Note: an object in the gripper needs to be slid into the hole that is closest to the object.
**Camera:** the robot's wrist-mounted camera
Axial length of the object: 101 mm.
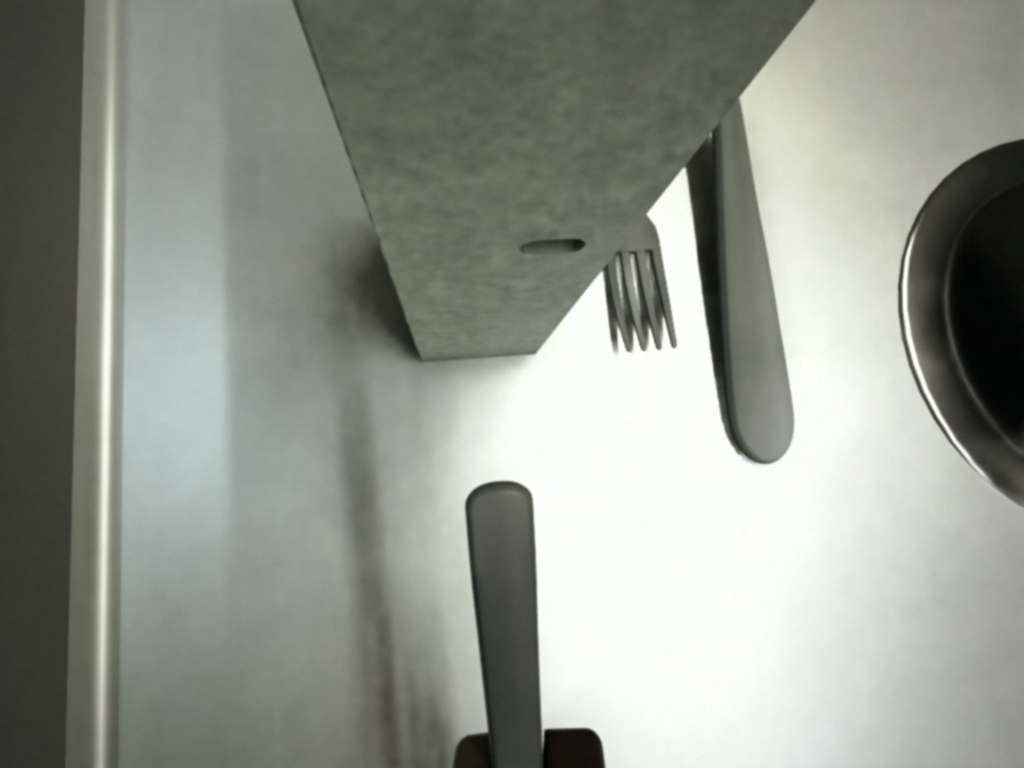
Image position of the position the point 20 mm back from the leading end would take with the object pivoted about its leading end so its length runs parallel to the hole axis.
[516, 690]
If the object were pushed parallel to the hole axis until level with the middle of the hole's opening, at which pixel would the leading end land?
[476, 241]
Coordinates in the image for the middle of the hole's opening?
[552, 246]
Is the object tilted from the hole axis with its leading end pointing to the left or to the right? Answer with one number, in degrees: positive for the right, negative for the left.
3
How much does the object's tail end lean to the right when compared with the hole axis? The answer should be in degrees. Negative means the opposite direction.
-3
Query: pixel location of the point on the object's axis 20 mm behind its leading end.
[509, 655]
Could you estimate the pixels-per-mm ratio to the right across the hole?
8.6
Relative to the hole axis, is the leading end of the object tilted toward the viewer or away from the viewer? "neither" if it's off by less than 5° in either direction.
toward
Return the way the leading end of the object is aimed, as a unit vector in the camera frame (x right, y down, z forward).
[-0.06, -0.98, -0.17]
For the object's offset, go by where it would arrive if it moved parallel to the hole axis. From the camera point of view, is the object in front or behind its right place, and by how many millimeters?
In front, 3.9 mm
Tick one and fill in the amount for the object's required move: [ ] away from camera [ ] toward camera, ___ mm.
Away from camera, 3.9 mm
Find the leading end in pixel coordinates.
[497, 482]
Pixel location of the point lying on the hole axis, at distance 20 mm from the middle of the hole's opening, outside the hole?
[571, 417]
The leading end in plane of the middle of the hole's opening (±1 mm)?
no
